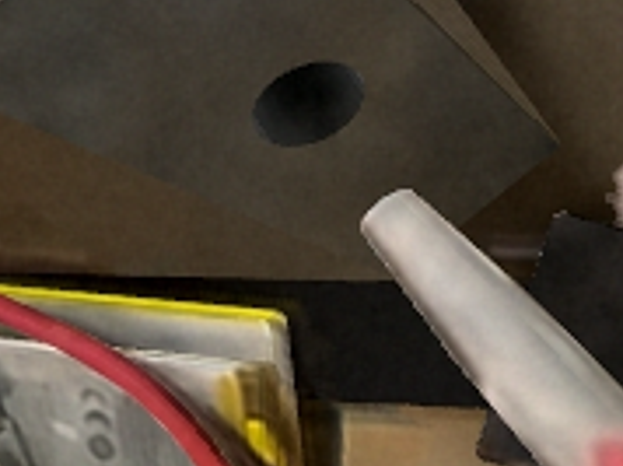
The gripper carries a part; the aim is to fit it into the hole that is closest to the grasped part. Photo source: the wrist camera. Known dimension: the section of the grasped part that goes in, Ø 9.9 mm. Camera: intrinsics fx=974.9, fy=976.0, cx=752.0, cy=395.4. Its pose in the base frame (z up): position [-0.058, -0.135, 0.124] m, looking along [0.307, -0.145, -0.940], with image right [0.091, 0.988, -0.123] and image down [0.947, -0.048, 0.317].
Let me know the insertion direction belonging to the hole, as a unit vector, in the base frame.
[-0.74, -0.56, -0.36]

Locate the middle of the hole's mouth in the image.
(310,105)

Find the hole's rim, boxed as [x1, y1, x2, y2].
[252, 61, 364, 146]

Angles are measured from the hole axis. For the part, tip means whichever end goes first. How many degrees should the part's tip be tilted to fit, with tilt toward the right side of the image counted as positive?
8°

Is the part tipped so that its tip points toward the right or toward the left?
Its tip points toward the left.

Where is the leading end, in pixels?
(387,211)

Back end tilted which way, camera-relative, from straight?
Away from the camera.

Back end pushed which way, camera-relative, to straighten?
Toward the camera.

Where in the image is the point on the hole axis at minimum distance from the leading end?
(383,214)

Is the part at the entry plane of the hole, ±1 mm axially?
no

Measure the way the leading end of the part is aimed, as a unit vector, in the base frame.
[-0.76, -0.63, -0.15]

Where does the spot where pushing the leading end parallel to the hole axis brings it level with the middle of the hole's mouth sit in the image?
(313,102)

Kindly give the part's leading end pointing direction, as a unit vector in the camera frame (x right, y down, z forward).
[-0.67, -0.74, 0.00]

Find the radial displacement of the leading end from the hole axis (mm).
0 mm
